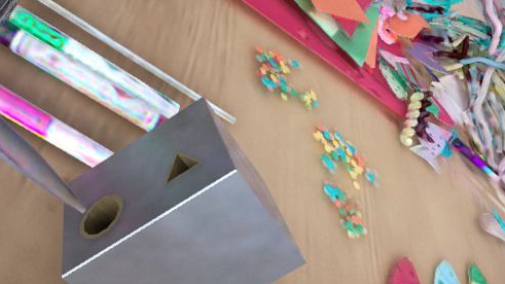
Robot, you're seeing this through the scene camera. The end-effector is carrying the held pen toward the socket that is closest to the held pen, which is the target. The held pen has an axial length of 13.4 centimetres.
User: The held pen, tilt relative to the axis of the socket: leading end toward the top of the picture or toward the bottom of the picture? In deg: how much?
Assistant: 1 degree up

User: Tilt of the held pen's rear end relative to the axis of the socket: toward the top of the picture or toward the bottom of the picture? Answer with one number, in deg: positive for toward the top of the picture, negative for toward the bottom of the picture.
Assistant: -1

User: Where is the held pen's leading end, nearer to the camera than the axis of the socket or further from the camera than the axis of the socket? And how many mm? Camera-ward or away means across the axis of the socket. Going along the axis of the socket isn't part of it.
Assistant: 2 mm nearer

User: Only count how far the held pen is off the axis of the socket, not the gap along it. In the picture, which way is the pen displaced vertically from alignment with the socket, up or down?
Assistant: Down

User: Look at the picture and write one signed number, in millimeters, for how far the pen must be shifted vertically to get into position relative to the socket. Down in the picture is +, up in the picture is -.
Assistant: -2 mm
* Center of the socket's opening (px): [101, 216]
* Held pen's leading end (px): [83, 210]
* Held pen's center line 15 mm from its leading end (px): [44, 175]
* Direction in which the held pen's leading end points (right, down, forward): [0.53, 0.67, 0.52]
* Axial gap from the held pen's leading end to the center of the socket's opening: 6 mm
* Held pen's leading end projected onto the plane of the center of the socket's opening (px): [98, 224]
